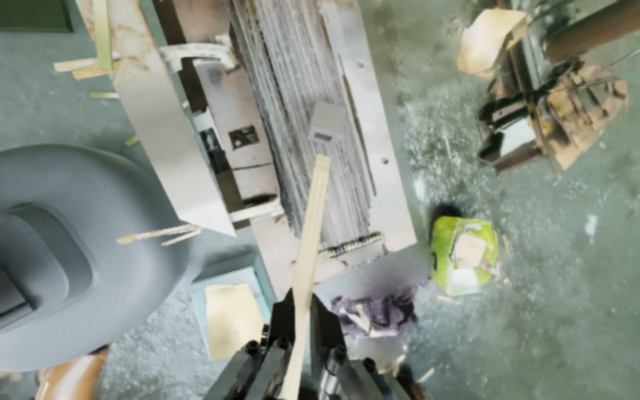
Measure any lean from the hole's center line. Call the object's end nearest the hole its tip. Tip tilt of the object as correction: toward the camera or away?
As correction, the tip should be tilted 12° toward the camera.

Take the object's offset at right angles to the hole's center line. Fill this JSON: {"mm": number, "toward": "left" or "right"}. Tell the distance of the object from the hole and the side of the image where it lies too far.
{"mm": 3.6, "toward": "right"}

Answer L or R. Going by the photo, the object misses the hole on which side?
R

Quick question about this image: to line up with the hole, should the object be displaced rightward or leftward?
It should be displaced leftward.

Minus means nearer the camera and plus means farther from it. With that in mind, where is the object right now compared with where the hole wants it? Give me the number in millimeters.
-5.4 mm

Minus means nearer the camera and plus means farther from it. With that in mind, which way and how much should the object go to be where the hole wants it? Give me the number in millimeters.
+5.4 mm
